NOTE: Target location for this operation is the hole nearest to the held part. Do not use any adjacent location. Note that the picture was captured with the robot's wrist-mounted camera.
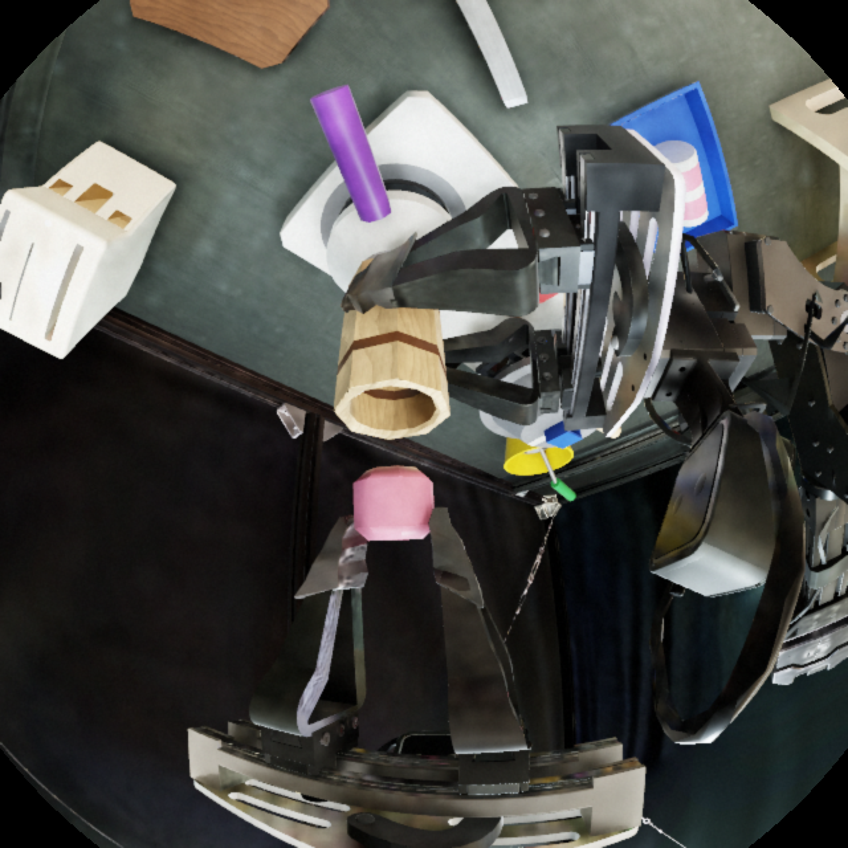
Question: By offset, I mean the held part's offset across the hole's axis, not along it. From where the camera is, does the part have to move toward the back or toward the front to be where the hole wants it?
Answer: front
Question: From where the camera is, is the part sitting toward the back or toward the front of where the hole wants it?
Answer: back
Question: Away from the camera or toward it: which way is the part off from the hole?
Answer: away
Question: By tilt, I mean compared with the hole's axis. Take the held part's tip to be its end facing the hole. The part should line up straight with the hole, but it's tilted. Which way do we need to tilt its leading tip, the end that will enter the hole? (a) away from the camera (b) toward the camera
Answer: a
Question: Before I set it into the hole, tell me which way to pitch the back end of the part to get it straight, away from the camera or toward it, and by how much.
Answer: Toward the camera by 11°
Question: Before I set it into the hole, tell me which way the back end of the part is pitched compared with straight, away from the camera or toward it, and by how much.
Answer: Away from the camera by 11°
